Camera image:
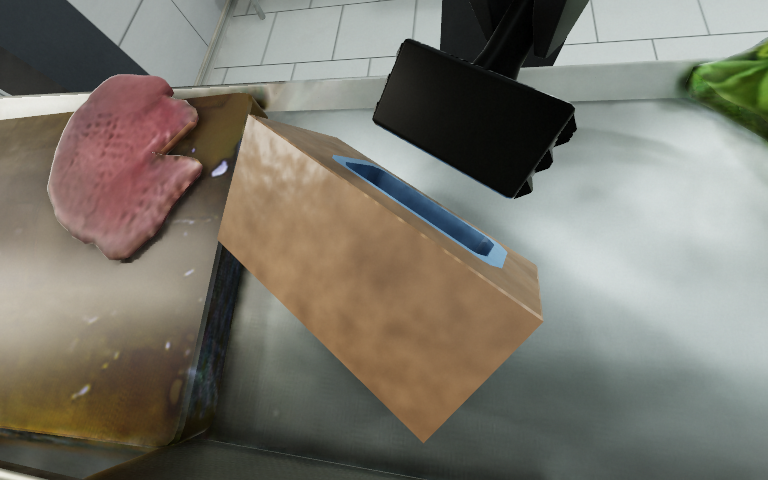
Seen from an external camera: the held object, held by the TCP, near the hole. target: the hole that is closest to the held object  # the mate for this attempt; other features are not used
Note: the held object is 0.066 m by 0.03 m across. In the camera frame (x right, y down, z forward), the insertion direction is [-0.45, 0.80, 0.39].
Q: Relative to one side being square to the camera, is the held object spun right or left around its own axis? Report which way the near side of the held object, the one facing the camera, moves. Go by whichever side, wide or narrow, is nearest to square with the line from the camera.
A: left

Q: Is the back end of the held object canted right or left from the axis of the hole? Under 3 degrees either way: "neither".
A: neither

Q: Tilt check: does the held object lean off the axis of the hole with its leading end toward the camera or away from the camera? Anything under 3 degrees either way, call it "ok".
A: ok
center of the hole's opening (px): (419, 203)
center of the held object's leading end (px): (445, 160)
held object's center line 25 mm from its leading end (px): (481, 95)
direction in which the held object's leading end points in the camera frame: [-0.43, 0.81, 0.40]
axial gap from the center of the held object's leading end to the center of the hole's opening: 19.3 mm
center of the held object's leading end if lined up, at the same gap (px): (444, 160)
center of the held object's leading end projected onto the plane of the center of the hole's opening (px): (420, 202)
